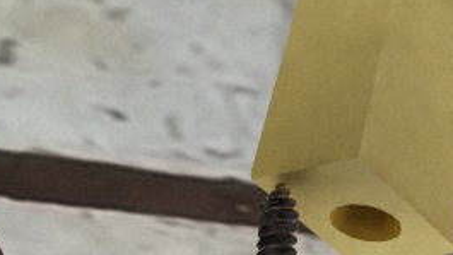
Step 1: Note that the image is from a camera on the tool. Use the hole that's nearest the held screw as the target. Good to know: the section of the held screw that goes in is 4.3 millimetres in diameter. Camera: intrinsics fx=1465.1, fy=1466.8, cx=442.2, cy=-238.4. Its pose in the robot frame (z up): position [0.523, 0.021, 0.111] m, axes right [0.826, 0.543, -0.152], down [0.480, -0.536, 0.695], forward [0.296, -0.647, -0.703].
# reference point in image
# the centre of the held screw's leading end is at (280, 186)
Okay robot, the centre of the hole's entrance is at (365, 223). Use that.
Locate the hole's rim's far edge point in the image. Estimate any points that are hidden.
(360, 240)
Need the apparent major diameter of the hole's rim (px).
73
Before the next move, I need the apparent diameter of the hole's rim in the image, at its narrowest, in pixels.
35
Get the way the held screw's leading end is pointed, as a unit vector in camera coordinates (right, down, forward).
[-0.01, -0.71, 0.71]
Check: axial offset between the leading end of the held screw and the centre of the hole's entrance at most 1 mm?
yes
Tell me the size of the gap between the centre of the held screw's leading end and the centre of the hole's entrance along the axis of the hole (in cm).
0.04
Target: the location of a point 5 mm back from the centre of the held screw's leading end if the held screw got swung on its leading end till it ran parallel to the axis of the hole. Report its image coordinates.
(269, 228)
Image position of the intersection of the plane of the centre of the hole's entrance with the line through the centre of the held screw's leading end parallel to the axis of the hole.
(281, 182)
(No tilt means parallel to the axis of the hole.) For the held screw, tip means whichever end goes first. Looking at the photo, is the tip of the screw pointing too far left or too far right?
It's pointing too far left.
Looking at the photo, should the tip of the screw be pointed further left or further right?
It should be pointed further right.
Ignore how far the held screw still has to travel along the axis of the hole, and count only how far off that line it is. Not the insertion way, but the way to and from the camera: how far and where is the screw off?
4.9 mm too close to the camera
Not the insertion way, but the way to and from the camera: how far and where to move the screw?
4.9 mm farther from the camera
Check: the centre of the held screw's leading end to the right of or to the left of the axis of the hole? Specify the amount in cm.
1.01 cm left
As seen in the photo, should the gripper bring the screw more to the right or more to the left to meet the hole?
It should bring it more to the right.
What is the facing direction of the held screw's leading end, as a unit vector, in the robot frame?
[-0.14, -0.09, -0.99]
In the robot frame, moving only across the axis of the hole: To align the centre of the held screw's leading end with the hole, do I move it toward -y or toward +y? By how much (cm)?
0.04 cm -y
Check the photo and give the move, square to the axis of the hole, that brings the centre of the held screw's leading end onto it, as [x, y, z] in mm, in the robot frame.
[11.2, -0.4, 0.0]
